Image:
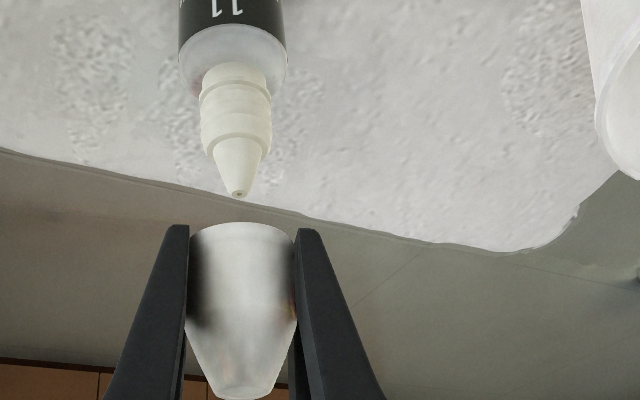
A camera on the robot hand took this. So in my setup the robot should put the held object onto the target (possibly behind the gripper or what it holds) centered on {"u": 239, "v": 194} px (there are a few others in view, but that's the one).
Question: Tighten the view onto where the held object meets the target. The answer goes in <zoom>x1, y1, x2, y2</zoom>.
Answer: <zoom>50, 70, 380, 400</zoom>
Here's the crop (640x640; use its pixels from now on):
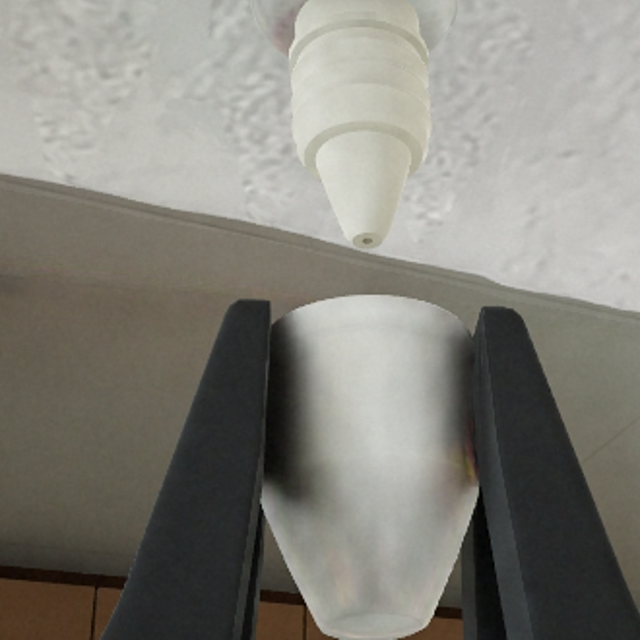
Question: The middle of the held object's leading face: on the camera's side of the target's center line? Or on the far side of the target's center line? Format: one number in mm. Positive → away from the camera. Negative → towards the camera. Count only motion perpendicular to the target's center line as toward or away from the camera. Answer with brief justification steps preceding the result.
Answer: Leading end at [366, 346], target at [366, 240]
Gap along the axis ≈ 9.8 mm
Pushed straight on, it lands at [365, 254]
Its miss has a component of 13.6 px away from the camera
Scale that way ≈ 5.75 px/mm
Offset = 13.6 / 5.75 = 2.4 mm
Answer: 2.4
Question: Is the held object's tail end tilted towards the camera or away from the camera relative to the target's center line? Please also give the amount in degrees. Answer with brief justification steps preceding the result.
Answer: If it were straight, the held object would be seen about 62° from end-on
It's seen about 62° from end-on
Its tail end leans 62 - 62 = 0°
Answer: 0°
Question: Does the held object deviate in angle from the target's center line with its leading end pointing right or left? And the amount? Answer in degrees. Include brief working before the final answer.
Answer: Leading end at [366, 346]
20 mm back along its center line: [372, 560]
If it were straight, that would be at [368, 559]
The difference has a component of 4.7 px right
At about 12.13 px/mm, that's 4.7 / 12.13 = 0.4 mm
Its tail end leans asin(0.4 / 20) = 1° that way, so its leading end points left
Answer: 1° left
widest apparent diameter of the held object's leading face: 216 px
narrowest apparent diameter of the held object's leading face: 100 px
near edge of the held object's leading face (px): [365, 293]
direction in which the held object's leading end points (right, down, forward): [-0.08, -0.85, 0.52]
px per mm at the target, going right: 10.8
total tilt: 1°
